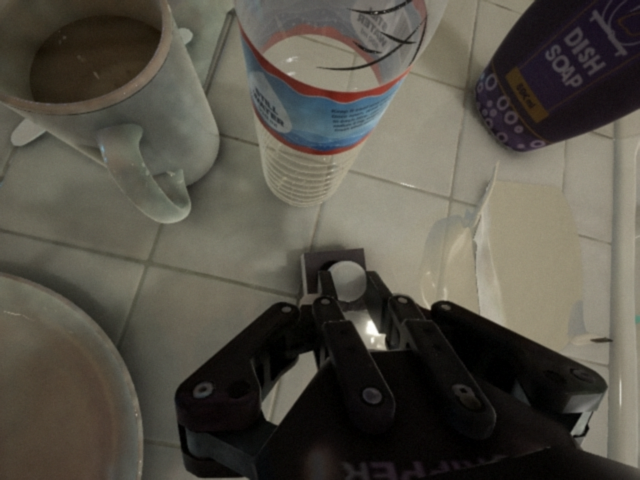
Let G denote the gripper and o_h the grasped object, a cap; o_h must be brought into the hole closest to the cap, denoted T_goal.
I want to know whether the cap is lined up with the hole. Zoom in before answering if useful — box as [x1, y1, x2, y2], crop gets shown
[290, 220, 390, 320]
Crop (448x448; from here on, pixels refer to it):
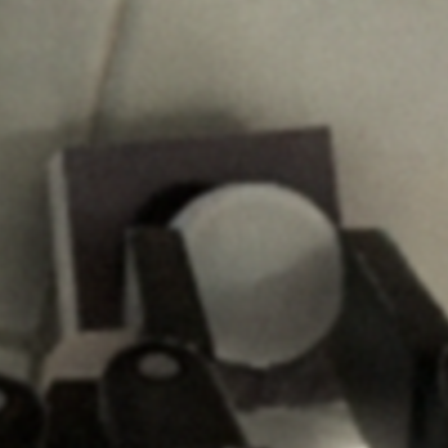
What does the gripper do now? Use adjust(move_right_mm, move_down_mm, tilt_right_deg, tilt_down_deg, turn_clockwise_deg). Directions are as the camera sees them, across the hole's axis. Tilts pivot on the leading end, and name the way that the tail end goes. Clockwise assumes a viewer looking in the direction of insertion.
adjust(-5.0, -0.7, 2, 0, 0)
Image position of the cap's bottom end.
[242, 272]
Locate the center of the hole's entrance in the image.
[206, 267]
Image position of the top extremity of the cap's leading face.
[241, 185]
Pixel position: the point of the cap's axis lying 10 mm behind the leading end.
[256, 273]
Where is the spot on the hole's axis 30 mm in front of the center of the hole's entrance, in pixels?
[254, 267]
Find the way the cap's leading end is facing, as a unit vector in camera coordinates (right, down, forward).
[-0.11, 0.14, 0.98]
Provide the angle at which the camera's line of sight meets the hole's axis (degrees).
12°
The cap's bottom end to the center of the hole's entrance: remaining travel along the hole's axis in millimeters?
Unclear when looking along the axis: probably 0 to 9 mm. A look from the side would settle it.
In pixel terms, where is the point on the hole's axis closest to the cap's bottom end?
[209, 267]
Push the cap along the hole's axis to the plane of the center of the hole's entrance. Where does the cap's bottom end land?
[238, 272]
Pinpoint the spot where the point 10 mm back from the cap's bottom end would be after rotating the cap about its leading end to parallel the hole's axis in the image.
[258, 272]
